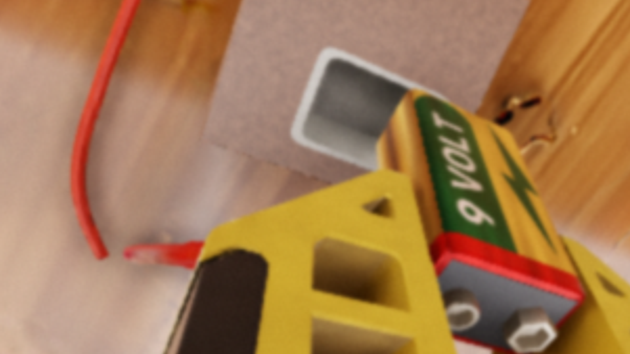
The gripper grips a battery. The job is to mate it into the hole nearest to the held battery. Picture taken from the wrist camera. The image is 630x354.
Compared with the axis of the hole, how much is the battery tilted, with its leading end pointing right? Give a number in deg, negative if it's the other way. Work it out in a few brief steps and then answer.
Leading end at [444, 141]
30 mm back along its center line: [472, 239]
If it were straight, that would be at [498, 200]
The difference has a component of 21.8 px left
At about 6.05 px/mm, that's 21.8 / 6.05 = 3.6 mm
Its rear end leans asin(3.6 / 30) = 7° that way, so its leading end points right
Final answer: 7

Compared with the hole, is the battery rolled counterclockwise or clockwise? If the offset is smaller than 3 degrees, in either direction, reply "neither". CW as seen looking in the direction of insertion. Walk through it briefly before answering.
Across its leading end, its midline runs from [390, 117] to [494, 162]
Matched to the hole, that would run from [389, 118] to [494, 161]
So it's rolled about 1° clockwise
Final answer: neither

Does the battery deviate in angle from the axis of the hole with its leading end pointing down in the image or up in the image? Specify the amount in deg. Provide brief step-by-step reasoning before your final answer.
Leading end at [444, 141]
30 mm back along its center line: [472, 239]
If it were straight, that would be at [498, 200]
The difference has a component of 39.9 px down in the image
At about 5.74 px/mm, that's 39.9 / 5.74 = 7.0 mm
Its rear end leans asin(7.0 / 30) = 13° that way, so its leading end points up in the image
Final answer: Up, 13 degrees

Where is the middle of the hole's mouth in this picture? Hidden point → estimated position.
[372, 119]

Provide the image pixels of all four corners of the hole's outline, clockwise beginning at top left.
[330, 53], [443, 102], [408, 177], [298, 137]

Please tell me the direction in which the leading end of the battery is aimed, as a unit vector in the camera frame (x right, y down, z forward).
[-0.13, -0.65, 0.75]

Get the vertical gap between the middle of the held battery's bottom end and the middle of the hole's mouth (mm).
24.4 mm

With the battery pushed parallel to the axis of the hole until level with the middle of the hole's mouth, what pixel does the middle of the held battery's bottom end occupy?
[416, 110]
